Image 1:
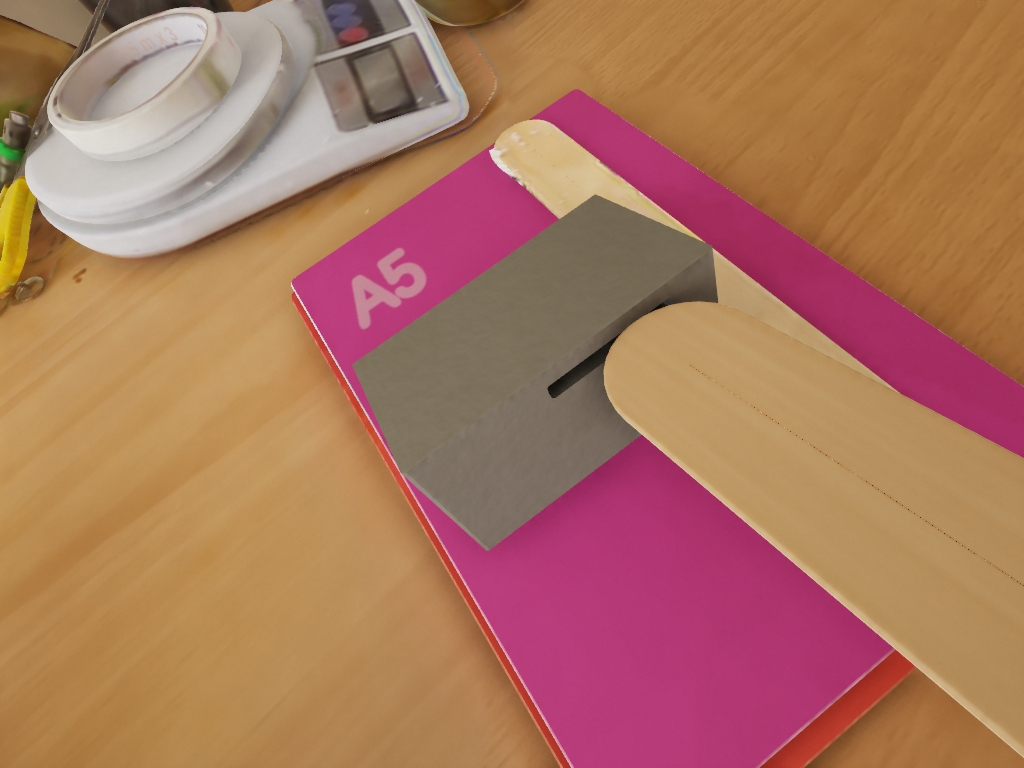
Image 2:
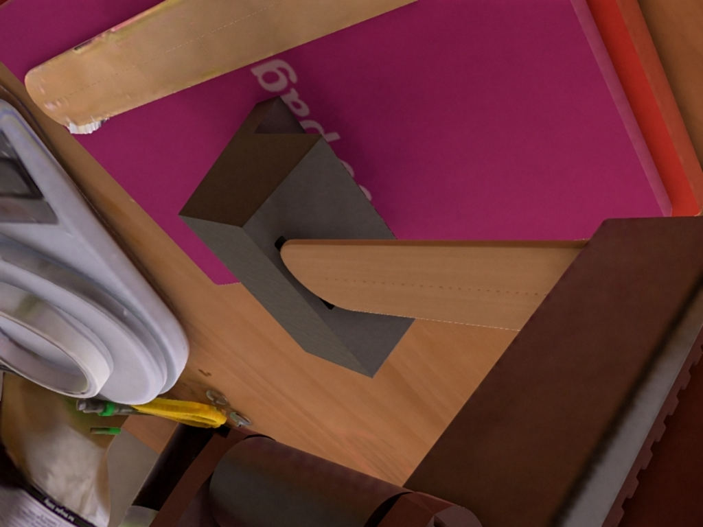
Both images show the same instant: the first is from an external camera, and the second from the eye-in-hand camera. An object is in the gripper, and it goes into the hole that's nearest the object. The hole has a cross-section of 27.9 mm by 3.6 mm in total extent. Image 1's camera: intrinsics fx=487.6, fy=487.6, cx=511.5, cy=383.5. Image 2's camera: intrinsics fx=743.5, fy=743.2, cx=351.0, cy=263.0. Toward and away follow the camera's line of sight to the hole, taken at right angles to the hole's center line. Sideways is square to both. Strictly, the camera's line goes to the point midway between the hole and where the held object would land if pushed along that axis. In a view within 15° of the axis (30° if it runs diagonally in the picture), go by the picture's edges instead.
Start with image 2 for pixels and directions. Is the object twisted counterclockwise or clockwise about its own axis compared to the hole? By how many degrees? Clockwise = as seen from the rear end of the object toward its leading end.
0 degrees

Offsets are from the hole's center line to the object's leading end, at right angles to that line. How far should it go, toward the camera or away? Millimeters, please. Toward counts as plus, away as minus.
-4.8 mm

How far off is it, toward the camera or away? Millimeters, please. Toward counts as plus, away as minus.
+4.8 mm

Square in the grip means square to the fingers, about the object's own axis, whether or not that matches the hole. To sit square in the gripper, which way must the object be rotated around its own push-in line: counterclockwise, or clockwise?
It must be rotated clockwise, by 6 degrees.

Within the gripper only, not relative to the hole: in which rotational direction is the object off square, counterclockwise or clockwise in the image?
Counterclockwise

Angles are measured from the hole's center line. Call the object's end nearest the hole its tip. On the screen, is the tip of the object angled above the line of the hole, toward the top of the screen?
No

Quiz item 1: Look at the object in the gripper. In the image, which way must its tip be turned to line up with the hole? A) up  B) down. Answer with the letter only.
A
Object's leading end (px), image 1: [630, 327]
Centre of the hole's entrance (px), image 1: [611, 348]
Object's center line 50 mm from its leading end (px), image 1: [956, 548]
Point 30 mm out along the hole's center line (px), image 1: [747, 455]
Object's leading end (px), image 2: [295, 273]
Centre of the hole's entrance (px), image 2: [306, 274]
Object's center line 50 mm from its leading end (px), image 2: [429, 284]
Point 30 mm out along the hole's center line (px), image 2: [378, 292]
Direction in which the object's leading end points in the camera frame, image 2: [-0.63, -0.03, 0.77]
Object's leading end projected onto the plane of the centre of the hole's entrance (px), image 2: [292, 273]
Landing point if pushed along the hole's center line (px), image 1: [625, 324]

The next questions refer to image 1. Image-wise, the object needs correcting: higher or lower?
Lower

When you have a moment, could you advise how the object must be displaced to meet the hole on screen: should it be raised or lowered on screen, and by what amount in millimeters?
Lowered, 4.7 mm
